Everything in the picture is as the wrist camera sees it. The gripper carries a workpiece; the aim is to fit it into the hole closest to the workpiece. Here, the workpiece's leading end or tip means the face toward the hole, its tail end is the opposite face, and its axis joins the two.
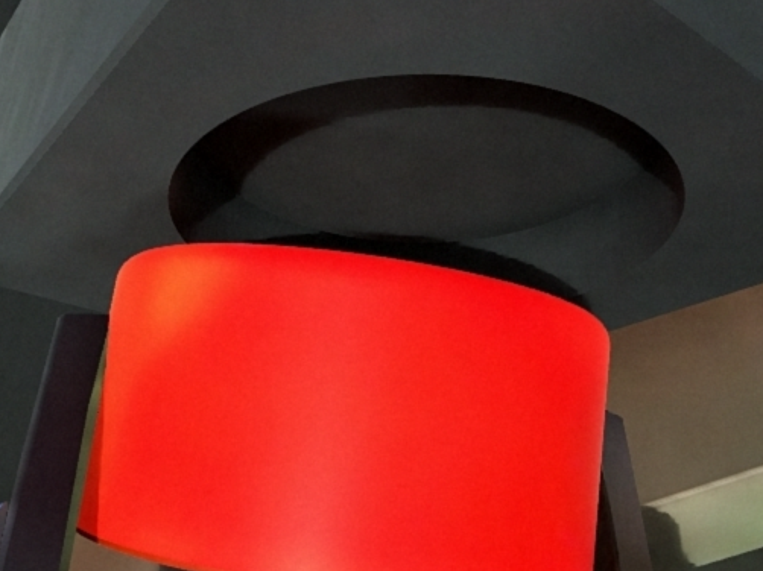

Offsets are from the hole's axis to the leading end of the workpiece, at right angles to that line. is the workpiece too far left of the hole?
yes
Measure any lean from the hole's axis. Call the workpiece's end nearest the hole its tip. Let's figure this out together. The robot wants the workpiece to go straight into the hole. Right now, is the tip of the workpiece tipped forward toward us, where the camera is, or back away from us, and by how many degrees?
Forward toward us, 13.5 degrees.
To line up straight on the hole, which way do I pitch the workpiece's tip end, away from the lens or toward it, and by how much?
Away from the lens, 13.5°
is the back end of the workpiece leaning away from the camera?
yes
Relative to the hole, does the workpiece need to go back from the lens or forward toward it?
Forward toward the lens, 4 mm.
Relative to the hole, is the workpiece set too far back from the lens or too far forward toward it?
Too far back from the lens, 4 mm.
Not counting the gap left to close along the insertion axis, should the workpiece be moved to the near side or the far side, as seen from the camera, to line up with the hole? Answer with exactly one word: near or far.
near
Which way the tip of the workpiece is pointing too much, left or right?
It points too much to the right.
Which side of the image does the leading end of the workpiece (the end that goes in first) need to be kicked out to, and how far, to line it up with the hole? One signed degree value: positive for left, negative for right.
6.6°
